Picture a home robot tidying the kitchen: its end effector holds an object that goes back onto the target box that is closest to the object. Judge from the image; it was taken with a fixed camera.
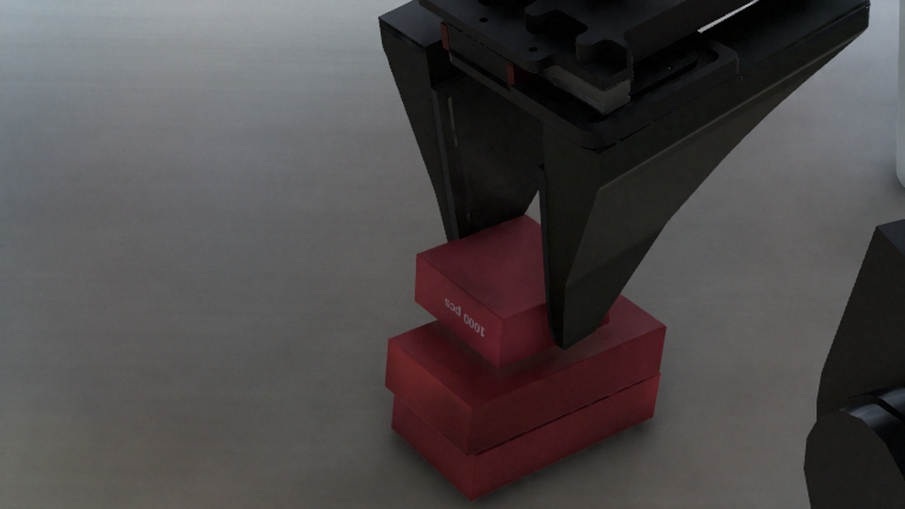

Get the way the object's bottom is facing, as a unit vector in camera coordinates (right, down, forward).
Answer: [-0.04, 0.84, 0.55]

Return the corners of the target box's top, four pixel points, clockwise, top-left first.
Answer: (387, 337), (581, 263), (668, 325), (470, 409)

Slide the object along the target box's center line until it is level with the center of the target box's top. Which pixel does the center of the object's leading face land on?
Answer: (510, 316)

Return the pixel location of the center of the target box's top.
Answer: (529, 331)

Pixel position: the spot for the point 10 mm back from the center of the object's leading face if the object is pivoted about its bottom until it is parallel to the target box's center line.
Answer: (513, 283)

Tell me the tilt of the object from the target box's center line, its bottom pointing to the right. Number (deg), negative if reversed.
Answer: 0

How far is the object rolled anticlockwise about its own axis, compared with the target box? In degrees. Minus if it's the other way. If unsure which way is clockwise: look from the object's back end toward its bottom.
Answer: 0

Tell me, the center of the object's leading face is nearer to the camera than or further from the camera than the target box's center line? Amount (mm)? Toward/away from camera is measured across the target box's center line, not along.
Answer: 6.8 mm further

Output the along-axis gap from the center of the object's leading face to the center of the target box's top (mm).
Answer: 1.6

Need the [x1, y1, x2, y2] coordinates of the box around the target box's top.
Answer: [387, 263, 668, 409]

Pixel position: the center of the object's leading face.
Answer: (511, 312)

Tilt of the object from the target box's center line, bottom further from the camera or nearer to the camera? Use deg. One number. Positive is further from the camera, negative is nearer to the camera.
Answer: 0
